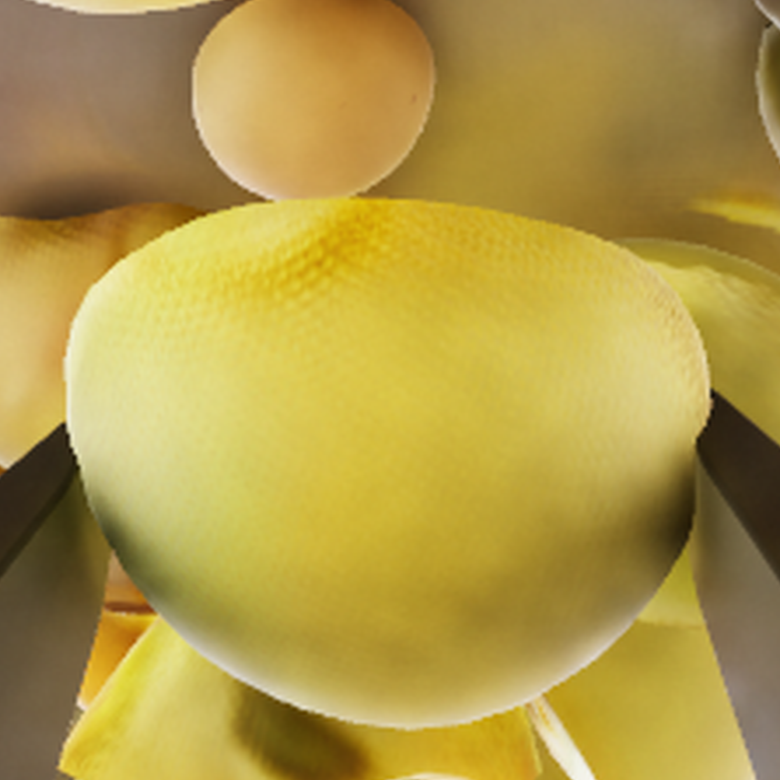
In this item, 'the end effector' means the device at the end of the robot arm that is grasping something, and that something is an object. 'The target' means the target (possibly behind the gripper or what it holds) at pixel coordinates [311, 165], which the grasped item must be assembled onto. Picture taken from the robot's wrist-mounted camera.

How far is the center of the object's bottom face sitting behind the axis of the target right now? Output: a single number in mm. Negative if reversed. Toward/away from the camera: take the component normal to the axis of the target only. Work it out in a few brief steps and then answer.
Leading end at [382, 386], target at [311, 165]
Gap along the axis ≈ 32.0 mm
Pushed straight on, it lands at [377, 149]
Its miss has a component of 16.5 px toward the viewer
Scale that way ≈ 5.53 px/mm
Offset = 16.5 / 5.53 = 3.0 mm
Answer: -3.0

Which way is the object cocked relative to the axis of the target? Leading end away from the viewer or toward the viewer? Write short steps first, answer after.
If it were straight, the object would be seen about 58° from end-on
It's seen about 53° from end-on
Its rear end leans 58 - 53 = 5° toward the viewer, so its leading end points away from the viewer
Answer: Away

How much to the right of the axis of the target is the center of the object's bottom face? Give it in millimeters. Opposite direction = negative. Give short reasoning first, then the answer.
Leading end at [382, 386], target at [311, 165]
Gap along the axis ≈ 32.0 mm
Pushed straight on, it lands at [377, 149]
Its miss has a component of 65.6 px to the right
Scale that way ≈ 8.42 px/mm
Offset = 65.6 / 8.42 = 7.8 mm
Answer: 7.8

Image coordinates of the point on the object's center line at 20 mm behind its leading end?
[384, 567]

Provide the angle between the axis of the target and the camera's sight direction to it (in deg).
50°

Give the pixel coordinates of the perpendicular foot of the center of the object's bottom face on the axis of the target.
[306, 403]

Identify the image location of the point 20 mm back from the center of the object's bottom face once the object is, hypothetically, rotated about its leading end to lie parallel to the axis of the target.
[386, 577]

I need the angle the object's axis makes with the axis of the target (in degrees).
5°

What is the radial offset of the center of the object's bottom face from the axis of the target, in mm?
8.3 mm
